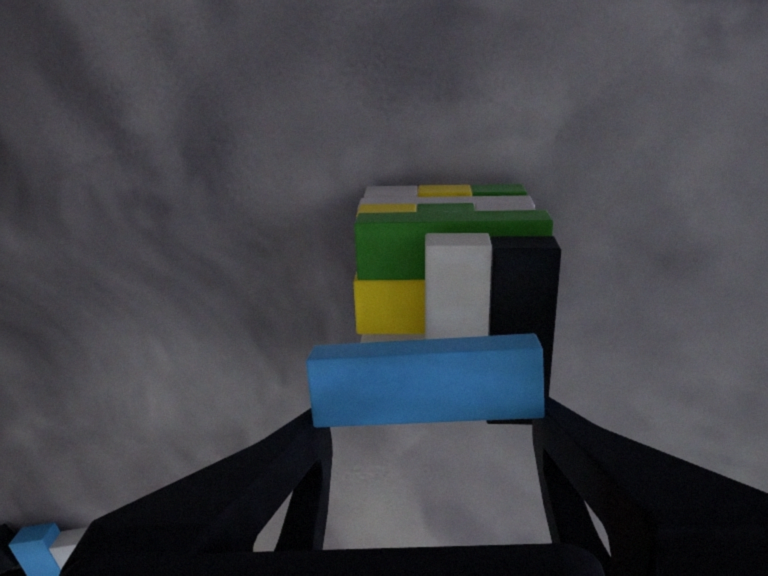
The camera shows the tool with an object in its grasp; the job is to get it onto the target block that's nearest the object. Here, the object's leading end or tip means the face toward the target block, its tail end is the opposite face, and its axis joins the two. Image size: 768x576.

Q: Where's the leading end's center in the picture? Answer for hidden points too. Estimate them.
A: (425, 371)

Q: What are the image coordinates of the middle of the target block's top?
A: (390, 308)

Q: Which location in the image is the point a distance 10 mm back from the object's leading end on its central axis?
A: (424, 389)

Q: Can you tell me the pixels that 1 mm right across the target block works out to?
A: 3.7

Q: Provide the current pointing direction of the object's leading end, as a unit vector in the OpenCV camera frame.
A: [0.08, -0.25, 0.97]

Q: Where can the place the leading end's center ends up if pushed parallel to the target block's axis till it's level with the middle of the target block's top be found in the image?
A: (426, 317)

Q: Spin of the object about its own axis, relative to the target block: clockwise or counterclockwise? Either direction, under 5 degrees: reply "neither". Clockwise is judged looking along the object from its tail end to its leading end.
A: neither

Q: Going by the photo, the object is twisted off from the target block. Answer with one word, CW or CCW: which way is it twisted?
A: CCW

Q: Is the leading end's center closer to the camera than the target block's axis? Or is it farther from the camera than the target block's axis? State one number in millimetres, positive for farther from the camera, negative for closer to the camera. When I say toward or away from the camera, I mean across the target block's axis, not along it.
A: +1.9

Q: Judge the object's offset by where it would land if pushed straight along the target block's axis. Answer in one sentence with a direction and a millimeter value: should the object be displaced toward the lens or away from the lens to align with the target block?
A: It should be displaced 1.9 mm toward the lens.

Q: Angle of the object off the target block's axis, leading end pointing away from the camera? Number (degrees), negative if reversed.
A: +9
